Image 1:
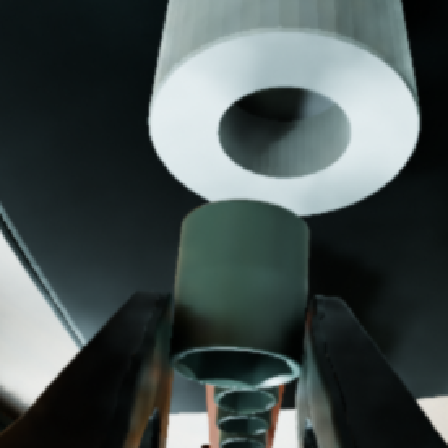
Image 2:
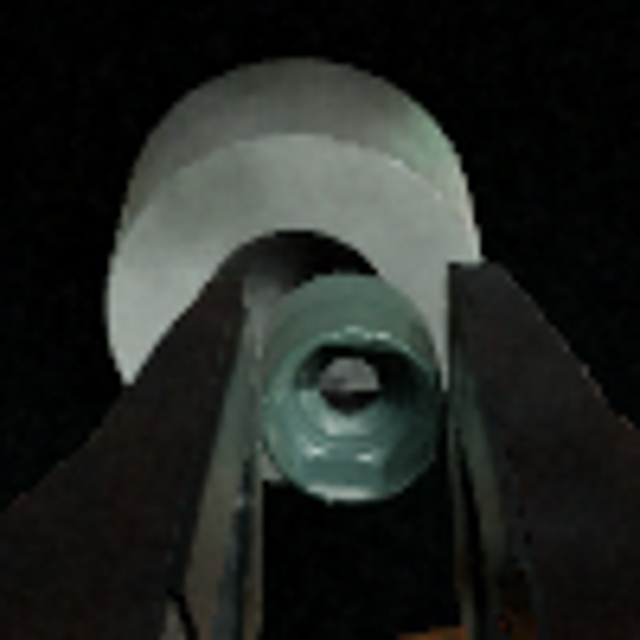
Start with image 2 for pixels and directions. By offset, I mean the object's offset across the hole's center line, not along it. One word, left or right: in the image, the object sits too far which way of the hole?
right

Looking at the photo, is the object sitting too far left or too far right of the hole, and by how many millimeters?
Too far right, 4.6 mm

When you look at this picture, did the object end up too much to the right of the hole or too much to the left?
right

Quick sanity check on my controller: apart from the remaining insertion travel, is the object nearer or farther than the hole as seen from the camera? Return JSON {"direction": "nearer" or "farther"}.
{"direction": "nearer"}

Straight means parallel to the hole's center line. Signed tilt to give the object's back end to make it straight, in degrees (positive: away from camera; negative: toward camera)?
+9°

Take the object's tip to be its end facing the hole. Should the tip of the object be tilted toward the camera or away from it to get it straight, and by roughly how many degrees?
Toward the camera, 9°

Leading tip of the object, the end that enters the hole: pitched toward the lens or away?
Away
